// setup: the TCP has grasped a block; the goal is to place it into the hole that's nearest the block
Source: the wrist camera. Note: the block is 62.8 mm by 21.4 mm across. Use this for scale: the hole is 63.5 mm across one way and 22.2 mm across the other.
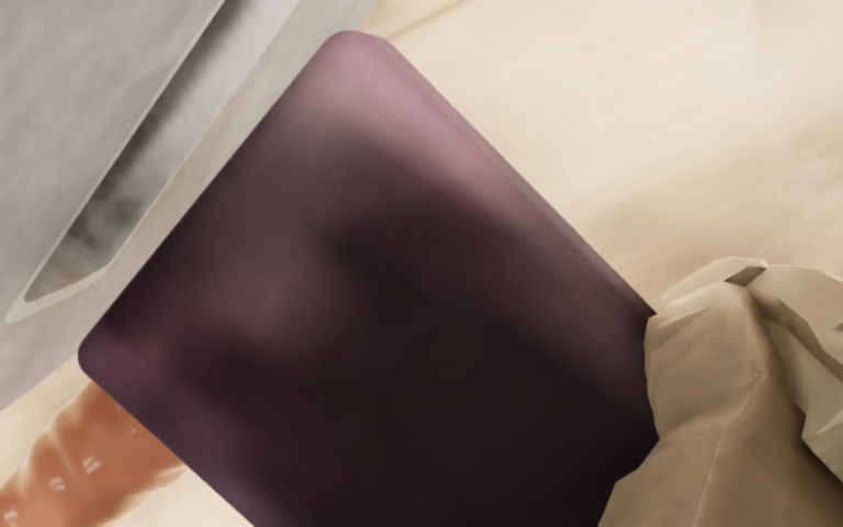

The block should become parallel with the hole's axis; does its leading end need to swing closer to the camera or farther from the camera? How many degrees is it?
0.8° closer
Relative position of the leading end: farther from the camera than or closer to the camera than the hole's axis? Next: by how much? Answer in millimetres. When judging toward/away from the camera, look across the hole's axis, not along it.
3.3 mm closer
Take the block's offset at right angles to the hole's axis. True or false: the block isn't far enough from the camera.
True
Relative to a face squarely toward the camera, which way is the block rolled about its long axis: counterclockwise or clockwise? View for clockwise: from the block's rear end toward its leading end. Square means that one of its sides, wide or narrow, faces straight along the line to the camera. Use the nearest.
counterclockwise
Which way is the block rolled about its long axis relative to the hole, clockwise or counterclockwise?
counterclockwise
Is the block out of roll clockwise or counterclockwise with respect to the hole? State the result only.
counterclockwise
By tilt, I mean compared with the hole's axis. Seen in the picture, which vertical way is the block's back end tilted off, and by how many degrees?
Down, 5.0°
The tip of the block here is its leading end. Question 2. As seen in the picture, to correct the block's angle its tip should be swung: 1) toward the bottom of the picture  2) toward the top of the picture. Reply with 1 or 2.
1
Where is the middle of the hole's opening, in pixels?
(176, 127)
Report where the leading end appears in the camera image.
(219, 195)
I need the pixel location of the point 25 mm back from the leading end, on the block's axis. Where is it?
(347, 318)
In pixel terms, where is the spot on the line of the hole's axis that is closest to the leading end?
(239, 178)
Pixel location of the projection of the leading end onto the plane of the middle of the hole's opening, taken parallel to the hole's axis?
(152, 141)
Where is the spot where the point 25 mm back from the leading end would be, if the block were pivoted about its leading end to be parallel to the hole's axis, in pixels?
(357, 306)
